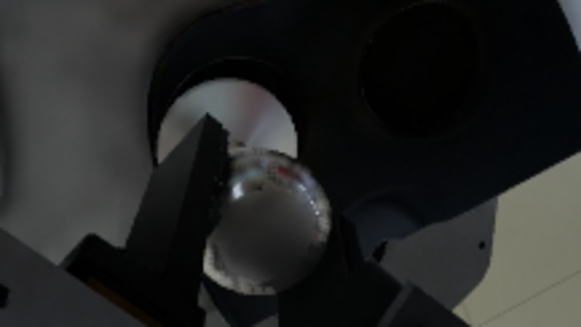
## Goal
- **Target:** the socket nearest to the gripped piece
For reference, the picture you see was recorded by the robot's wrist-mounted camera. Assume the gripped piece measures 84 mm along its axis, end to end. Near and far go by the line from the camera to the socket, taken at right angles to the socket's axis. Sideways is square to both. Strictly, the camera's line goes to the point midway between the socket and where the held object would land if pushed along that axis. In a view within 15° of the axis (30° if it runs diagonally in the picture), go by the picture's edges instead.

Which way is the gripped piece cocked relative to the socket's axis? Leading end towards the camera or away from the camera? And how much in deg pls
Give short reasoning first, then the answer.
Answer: If it were straight, the gripped piece would be seen about 27° from end-on
It's seen about 19° from end-on
Its back end leans 27 - 19 = 8° towards the camera, so its leading end points away from the camera
So: Away, 8°

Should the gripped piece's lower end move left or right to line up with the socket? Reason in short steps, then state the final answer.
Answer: Leading end at [226, 146], socket at [236, 130]
Gap along the axis ≈ 10.2 mm
Pushed straight in, it lands at [221, 136]
Its miss has a component of 15.3 px left
Scale that way ≈ 2.29 px/mm
Offset = 15.3 / 2.29 = 6.7 mm
So: Right

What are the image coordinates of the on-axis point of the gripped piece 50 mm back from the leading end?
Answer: [245, 191]

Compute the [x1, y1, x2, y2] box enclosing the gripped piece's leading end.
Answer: [157, 78, 293, 211]

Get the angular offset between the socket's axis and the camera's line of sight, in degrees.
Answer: 26°

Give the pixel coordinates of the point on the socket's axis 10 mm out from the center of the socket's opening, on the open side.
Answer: [241, 140]

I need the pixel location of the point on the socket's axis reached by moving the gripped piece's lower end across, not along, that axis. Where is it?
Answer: [241, 140]
